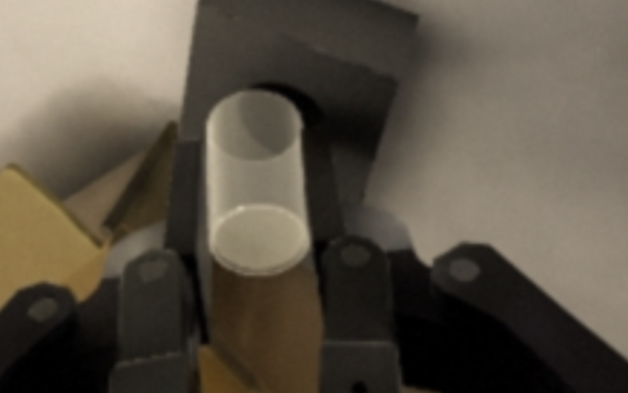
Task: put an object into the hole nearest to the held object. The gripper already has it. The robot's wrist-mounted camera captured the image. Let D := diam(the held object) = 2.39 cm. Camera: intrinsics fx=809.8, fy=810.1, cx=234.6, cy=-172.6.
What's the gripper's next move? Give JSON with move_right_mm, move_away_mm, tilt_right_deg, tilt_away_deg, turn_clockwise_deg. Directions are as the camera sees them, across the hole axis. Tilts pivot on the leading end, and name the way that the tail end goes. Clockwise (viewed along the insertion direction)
{"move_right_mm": 5.9, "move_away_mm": 1.0, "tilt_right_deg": -21, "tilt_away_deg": 9, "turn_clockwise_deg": 0}
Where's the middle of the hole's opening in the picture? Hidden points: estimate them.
x=283, y=120
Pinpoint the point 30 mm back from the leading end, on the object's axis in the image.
x=258, y=230
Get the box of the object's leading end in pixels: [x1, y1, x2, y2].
[206, 89, 302, 162]
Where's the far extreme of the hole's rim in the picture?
x=269, y=150
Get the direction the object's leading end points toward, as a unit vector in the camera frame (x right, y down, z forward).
[-0.01, -0.41, 0.91]
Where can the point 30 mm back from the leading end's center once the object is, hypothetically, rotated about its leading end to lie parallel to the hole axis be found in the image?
x=206, y=224
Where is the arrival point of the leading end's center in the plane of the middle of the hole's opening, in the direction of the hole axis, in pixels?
x=264, y=107
